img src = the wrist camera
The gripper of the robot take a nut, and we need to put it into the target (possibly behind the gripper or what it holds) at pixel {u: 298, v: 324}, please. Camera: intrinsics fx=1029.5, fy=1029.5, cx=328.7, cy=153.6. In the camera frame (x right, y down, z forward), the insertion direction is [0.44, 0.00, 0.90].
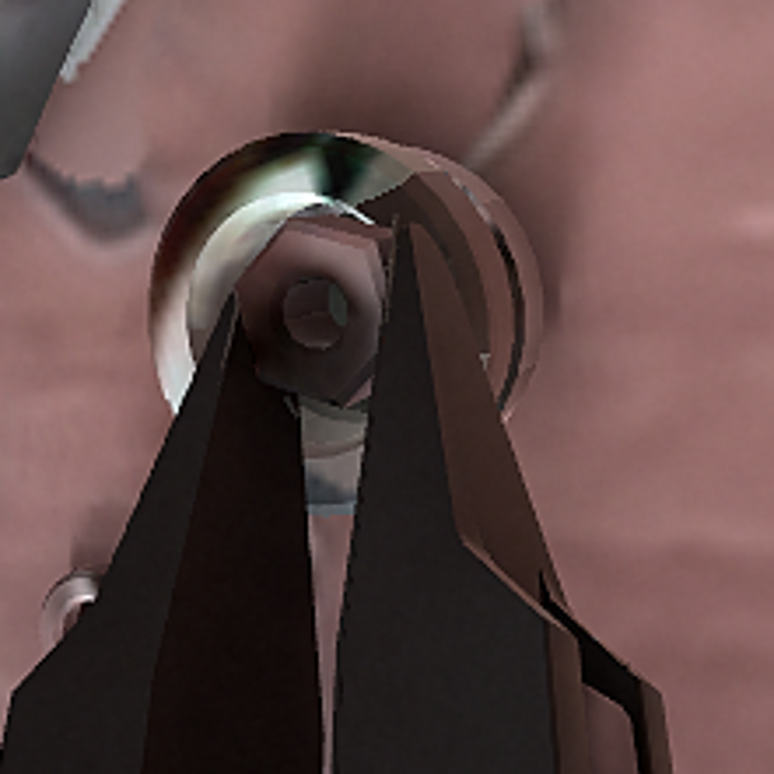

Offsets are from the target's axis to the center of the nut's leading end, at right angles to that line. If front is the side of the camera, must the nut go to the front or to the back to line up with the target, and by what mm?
To the back, 10 mm.
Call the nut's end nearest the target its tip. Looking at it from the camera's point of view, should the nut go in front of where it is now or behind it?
behind
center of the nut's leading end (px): (361, 299)
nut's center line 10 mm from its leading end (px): (310, 313)
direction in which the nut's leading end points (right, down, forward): [0.44, 0.02, 0.90]
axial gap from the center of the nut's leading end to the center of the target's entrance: 5 mm
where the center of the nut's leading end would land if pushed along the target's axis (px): (385, 292)
